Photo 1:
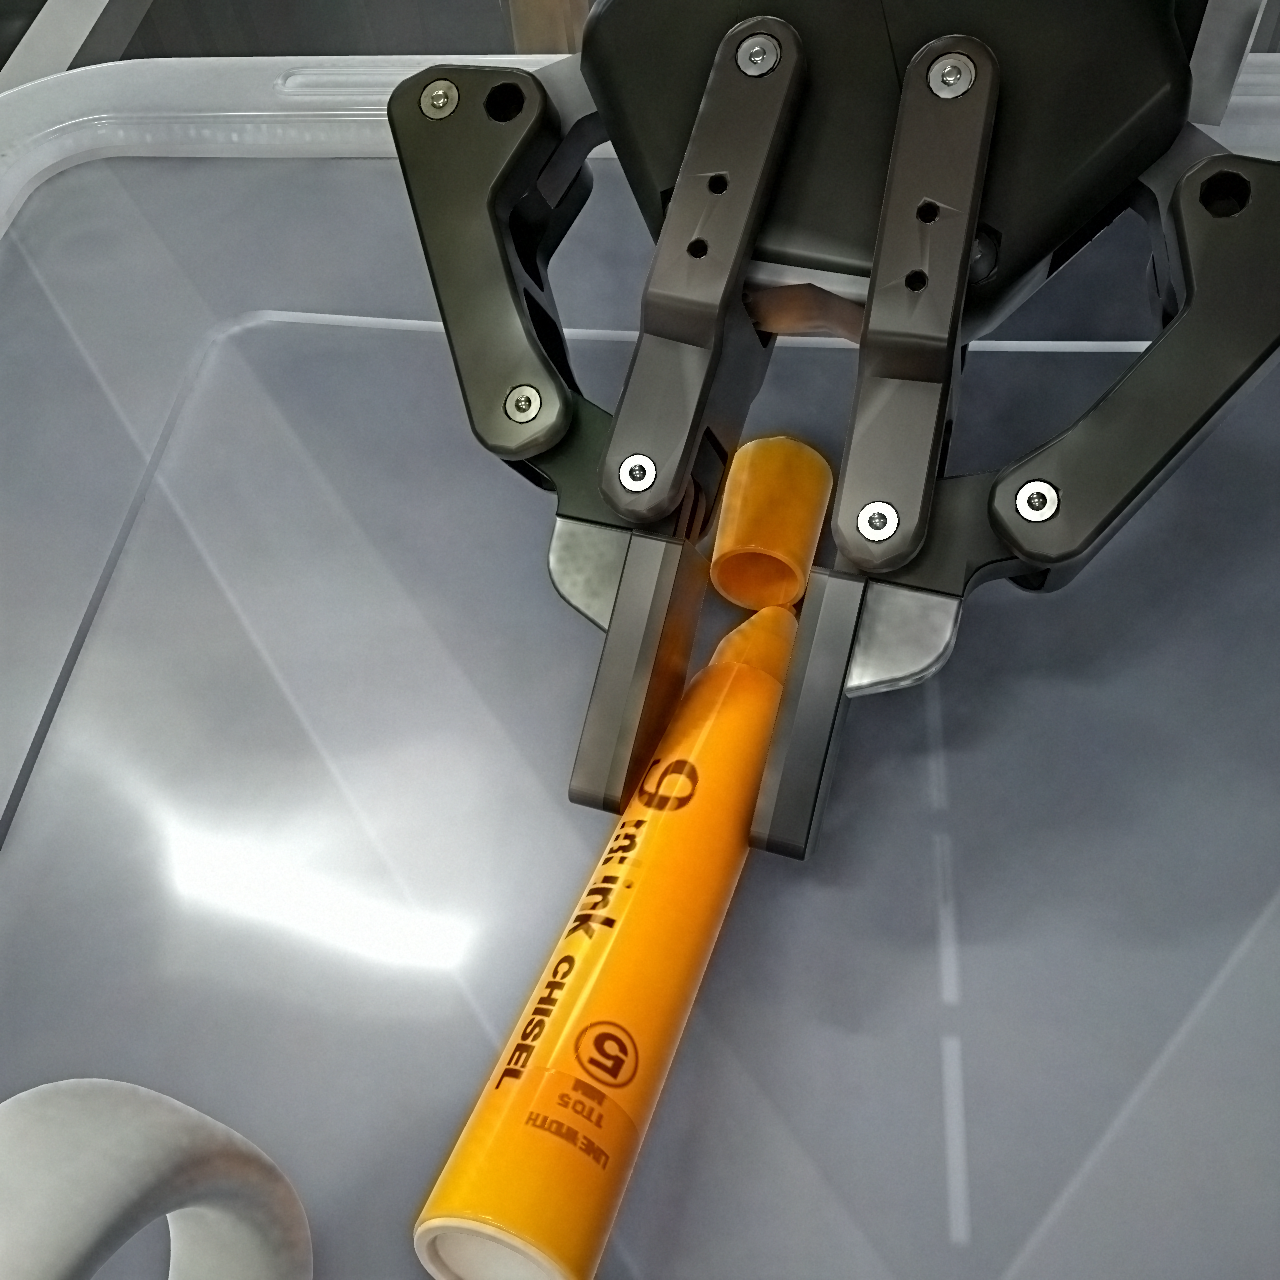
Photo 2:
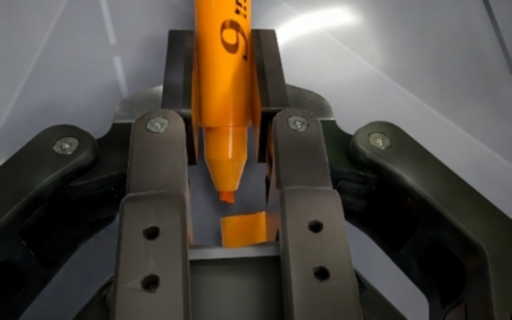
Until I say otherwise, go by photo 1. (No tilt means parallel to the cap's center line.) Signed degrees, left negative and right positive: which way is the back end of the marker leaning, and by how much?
-8°
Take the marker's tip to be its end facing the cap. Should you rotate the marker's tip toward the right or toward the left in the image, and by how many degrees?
Toward the left, 8°
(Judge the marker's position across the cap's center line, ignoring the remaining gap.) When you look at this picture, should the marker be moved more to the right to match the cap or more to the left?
left
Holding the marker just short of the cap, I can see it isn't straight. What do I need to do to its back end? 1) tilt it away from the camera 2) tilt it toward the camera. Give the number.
1
